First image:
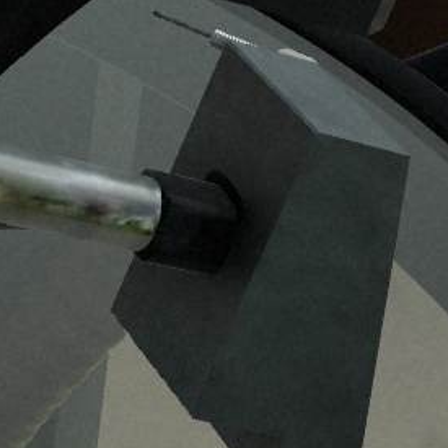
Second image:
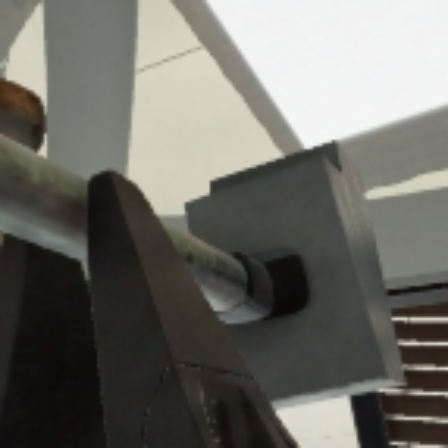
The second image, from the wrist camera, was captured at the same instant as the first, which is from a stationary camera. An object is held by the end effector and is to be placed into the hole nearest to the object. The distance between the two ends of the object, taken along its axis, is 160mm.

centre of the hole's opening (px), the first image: (211, 224)
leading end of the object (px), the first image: (216, 230)
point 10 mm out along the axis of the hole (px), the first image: (161, 212)
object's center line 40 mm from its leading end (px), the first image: (7, 184)
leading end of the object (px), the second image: (245, 294)
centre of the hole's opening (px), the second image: (271, 283)
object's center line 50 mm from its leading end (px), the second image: (143, 248)
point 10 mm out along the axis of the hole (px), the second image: (255, 276)
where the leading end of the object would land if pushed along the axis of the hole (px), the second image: (249, 295)
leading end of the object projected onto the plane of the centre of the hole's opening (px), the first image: (228, 233)

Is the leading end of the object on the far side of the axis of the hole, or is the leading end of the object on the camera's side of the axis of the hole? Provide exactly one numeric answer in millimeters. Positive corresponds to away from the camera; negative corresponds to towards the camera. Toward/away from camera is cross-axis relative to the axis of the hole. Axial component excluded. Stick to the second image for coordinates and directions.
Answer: 4.1

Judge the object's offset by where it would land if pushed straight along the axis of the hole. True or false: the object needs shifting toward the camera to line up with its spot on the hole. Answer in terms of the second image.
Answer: True

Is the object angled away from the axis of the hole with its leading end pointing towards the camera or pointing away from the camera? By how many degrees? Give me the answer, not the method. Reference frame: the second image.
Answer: towards, 1°

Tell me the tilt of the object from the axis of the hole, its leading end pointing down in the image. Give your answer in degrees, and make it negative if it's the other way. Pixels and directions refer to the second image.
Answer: 1

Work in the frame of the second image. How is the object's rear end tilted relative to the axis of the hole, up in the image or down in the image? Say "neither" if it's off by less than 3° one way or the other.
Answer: neither

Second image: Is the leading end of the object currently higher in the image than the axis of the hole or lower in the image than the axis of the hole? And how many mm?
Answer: lower, 4.9 mm

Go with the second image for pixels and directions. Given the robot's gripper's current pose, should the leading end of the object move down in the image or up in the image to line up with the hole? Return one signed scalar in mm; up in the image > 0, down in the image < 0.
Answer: 4.9
